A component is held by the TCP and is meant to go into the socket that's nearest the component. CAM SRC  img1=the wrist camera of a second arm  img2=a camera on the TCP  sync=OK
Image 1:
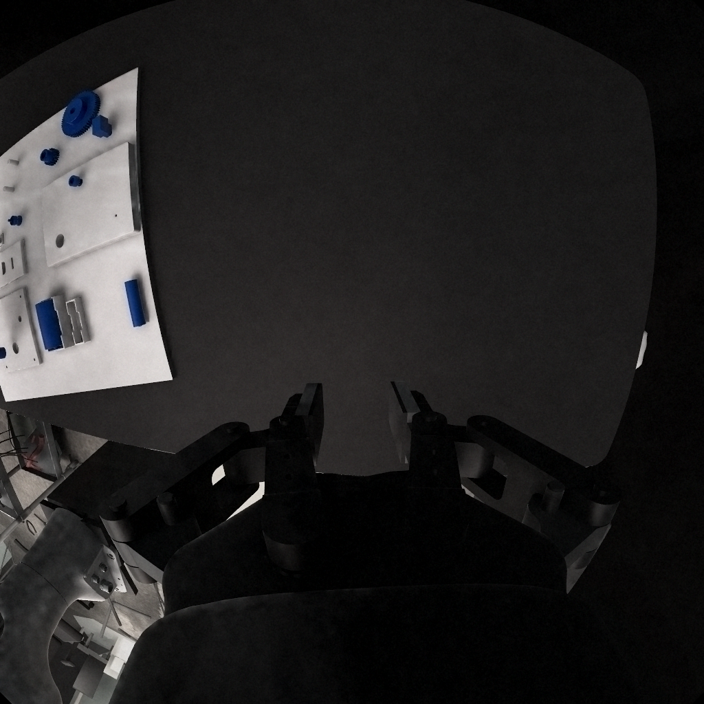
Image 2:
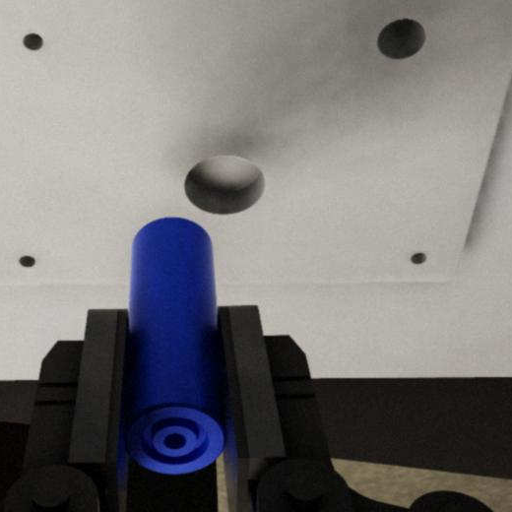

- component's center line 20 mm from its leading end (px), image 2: [173, 316]
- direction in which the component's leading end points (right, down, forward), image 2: [-0.02, -0.52, 0.86]
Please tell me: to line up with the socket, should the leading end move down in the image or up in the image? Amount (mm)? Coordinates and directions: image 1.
up, 0.2 mm
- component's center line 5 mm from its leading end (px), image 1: [1, 353]
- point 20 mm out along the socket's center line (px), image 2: [229, 255]
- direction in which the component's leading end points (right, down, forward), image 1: [-0.01, -0.11, 0.99]
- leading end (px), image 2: [172, 248]
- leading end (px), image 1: [3, 352]
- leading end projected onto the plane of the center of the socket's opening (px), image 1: [12, 349]
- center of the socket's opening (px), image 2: [224, 186]
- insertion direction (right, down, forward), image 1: [-0.02, -0.26, 0.96]
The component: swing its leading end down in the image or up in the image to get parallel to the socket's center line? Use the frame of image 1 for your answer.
up
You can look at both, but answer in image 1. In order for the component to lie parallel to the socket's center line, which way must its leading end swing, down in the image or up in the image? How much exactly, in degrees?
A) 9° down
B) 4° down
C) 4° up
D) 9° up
D
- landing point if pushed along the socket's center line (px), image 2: [172, 187]
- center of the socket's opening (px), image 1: [15, 348]
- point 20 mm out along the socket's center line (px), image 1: [5, 351]
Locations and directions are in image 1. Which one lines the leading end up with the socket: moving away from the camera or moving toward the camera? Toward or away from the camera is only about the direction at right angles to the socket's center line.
toward
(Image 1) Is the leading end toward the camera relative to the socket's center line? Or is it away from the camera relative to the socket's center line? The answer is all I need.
away
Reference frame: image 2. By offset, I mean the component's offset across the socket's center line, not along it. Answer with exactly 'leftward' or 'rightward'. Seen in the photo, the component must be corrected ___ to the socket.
rightward
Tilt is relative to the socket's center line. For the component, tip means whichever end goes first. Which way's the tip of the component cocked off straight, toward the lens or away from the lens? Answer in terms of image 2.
Away
